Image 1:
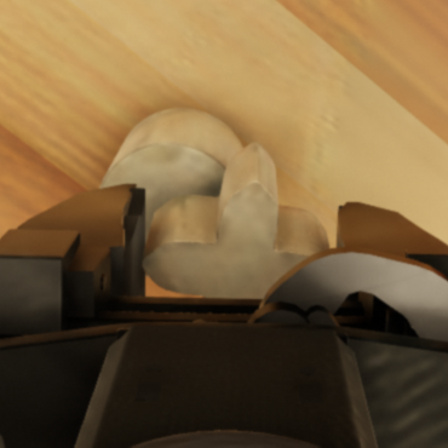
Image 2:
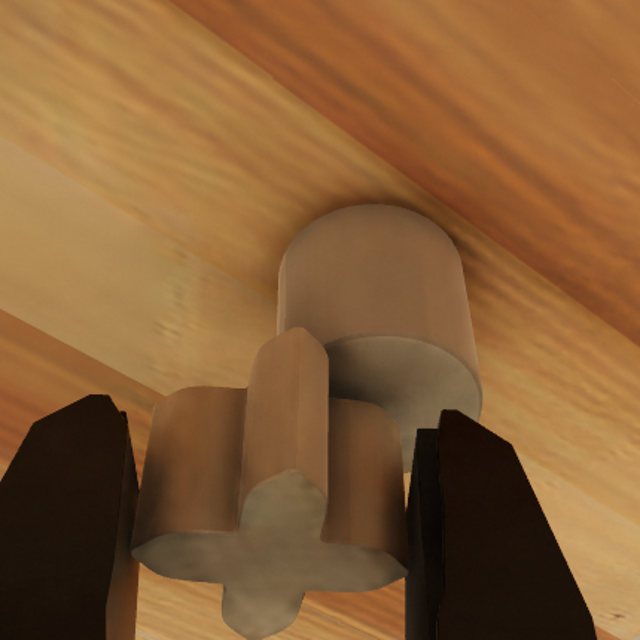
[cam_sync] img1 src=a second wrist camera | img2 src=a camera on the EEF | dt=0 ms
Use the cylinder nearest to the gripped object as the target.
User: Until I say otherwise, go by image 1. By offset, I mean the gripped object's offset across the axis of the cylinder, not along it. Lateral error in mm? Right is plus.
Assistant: 13.8 mm

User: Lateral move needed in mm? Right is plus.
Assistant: -13.8 mm
